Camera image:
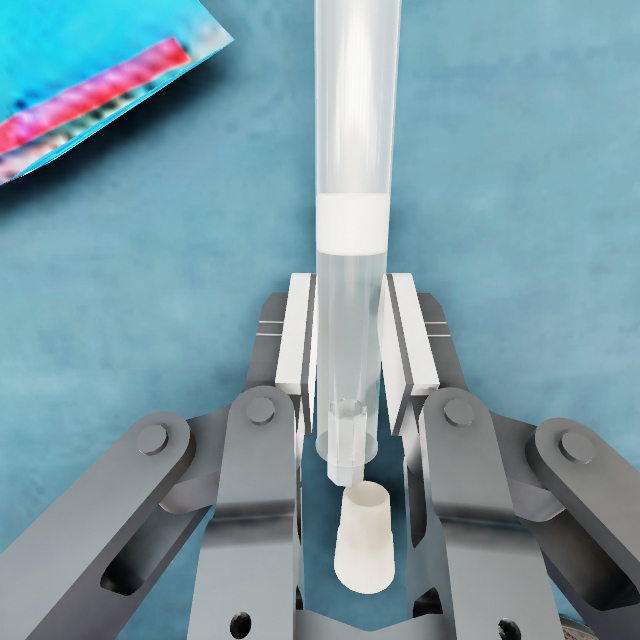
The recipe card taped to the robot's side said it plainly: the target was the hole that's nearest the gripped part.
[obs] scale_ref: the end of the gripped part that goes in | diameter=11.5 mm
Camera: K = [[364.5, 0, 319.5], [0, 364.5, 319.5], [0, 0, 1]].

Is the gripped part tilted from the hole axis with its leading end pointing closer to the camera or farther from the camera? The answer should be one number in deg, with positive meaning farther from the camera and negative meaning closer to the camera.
10
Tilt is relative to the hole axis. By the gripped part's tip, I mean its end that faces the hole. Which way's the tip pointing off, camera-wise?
Away from the camera.
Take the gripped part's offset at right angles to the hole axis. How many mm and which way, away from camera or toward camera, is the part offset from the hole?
4 mm away from the camera.
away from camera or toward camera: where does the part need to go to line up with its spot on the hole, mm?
toward camera, 4 mm
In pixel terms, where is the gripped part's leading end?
x=346, y=473
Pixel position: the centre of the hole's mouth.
x=366, y=493
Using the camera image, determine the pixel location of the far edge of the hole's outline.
x=366, y=481
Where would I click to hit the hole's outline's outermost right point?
x=387, y=495
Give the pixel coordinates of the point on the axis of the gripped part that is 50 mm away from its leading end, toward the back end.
x=349, y=330
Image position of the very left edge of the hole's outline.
x=345, y=491
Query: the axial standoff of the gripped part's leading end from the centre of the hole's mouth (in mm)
4 mm
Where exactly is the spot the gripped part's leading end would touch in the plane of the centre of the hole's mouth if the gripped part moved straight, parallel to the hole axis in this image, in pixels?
x=345, y=484
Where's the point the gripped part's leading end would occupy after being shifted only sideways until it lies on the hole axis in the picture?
x=366, y=481
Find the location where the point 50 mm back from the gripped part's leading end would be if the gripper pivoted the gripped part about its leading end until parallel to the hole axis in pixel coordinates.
x=349, y=322
